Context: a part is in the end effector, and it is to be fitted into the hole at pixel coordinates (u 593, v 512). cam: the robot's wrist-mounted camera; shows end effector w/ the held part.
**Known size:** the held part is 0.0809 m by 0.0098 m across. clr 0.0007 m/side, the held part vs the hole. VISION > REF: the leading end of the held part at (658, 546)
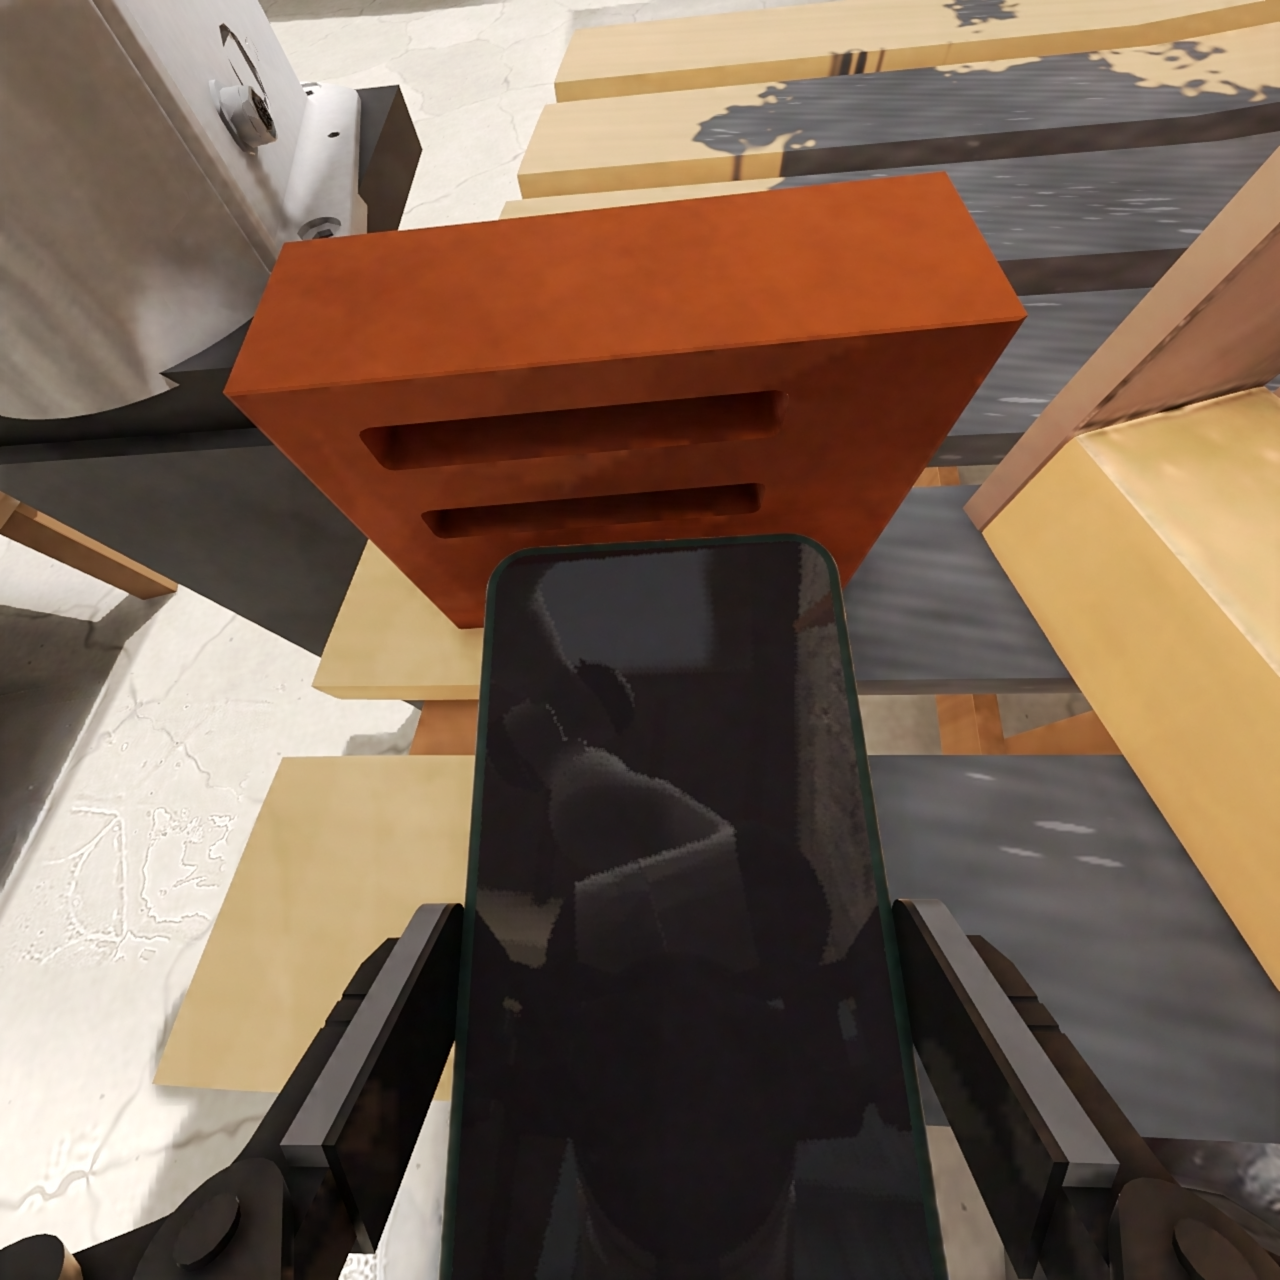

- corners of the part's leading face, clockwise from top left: (511, 544), (809, 528), (799, 547), (522, 561)
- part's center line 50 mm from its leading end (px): (667, 758)
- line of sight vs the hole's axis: 52 degrees
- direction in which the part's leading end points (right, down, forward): [-0.03, -0.96, 0.29]
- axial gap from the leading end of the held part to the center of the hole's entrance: 8.9 mm
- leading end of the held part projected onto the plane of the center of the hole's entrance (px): (656, 516)

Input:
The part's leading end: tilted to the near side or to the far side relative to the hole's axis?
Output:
near side

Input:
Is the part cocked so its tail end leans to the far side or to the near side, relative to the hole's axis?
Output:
far side

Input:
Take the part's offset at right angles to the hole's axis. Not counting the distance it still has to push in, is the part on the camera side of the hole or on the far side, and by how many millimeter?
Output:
On the far side, 2.7 mm.

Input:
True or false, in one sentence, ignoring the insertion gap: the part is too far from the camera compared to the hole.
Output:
True, it is too far from the camera.

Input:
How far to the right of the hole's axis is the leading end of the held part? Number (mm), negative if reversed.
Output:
15.4

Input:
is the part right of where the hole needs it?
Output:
yes

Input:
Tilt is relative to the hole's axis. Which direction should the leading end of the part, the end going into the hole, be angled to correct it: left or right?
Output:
left

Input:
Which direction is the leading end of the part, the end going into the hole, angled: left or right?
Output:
right
